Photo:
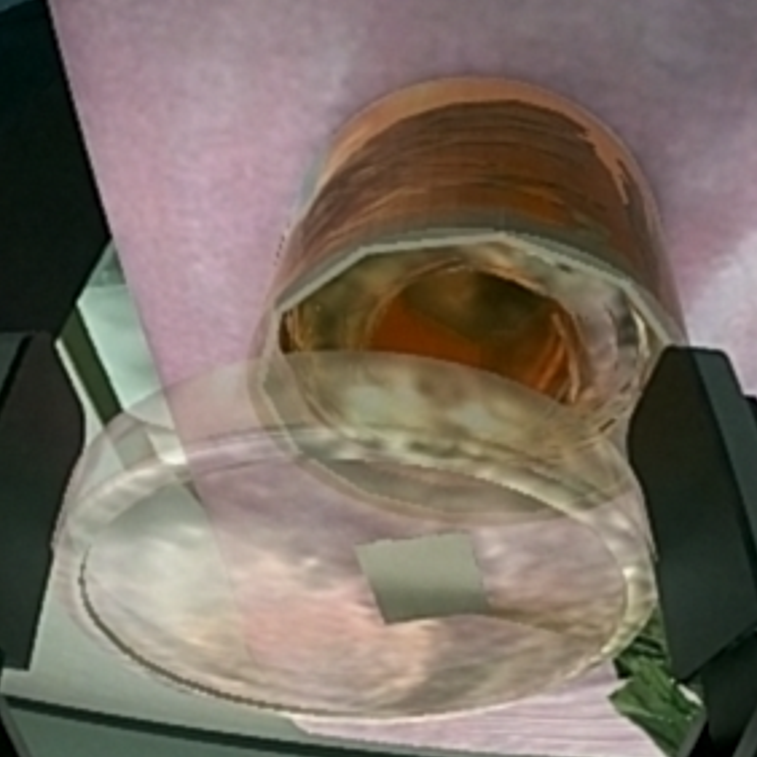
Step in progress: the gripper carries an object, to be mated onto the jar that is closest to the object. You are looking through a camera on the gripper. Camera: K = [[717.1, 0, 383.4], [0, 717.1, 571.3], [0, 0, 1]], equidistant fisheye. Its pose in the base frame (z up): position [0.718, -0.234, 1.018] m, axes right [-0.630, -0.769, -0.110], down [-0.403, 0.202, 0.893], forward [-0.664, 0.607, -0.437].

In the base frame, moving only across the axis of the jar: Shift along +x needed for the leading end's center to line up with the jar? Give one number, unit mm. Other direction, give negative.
-15
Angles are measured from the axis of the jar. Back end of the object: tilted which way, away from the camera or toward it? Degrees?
Toward the camera, 4.0°
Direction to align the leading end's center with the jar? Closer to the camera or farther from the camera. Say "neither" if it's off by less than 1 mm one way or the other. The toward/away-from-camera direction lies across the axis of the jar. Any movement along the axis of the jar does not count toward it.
farther
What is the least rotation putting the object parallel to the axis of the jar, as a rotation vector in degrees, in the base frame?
[-7, 1, 0]
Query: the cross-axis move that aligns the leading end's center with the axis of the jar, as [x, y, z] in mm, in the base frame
[-14.8, -9.2, 0.0]
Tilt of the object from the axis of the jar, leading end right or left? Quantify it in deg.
left, 5.7 degrees
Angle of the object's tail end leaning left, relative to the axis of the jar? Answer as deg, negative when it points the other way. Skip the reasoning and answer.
-5.7
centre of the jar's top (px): (470, 406)
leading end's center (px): (354, 567)
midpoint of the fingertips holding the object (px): (356, 349)
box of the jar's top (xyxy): [259, 233, 683, 516]
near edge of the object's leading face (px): (347, 350)
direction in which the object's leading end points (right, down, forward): [0.01, -0.87, 0.50]
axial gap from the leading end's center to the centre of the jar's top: 38 mm
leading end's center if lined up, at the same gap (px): (458, 592)
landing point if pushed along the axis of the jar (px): (382, 378)
